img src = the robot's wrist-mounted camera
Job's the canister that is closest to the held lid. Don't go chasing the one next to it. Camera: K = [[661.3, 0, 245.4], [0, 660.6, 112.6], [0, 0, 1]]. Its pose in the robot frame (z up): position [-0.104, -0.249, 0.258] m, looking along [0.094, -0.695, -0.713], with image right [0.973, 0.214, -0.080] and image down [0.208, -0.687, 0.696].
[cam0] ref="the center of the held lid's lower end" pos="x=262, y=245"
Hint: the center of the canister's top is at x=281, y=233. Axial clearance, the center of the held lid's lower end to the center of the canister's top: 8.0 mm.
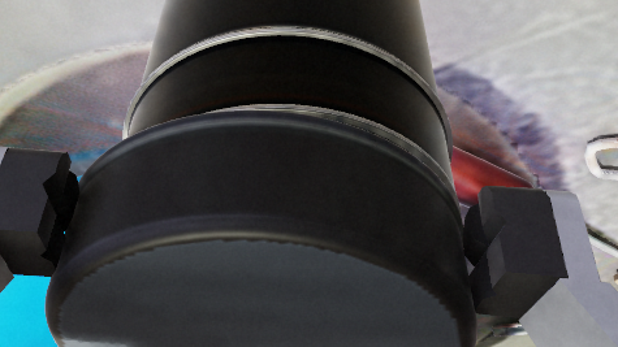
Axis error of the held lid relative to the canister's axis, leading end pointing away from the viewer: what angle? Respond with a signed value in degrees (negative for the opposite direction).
-1
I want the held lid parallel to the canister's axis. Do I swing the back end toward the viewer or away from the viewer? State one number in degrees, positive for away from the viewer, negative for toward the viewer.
-1
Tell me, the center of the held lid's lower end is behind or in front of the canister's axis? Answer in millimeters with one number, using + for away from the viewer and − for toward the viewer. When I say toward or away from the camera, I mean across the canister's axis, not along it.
-6
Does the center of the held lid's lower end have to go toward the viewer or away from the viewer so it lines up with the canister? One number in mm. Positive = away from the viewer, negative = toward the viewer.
6
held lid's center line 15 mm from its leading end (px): x=259, y=309
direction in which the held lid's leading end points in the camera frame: [0.07, -0.71, 0.70]
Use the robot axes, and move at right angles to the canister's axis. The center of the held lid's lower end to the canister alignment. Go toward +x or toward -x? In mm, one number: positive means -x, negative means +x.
-5
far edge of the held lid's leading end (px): x=258, y=335
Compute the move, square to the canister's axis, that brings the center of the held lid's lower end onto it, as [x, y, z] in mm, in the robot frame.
[5.2, -5.3, 0.0]
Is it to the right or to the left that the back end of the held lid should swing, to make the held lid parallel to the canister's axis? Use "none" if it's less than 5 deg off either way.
none
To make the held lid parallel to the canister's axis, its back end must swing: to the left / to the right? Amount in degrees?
1 deg left
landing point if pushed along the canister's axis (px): x=264, y=215
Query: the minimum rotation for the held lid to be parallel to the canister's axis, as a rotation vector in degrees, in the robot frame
[-1, -1, 0]
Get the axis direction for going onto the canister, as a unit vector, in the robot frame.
[0.00, 0.00, -1.00]
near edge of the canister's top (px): x=291, y=107
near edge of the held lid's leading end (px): x=268, y=109
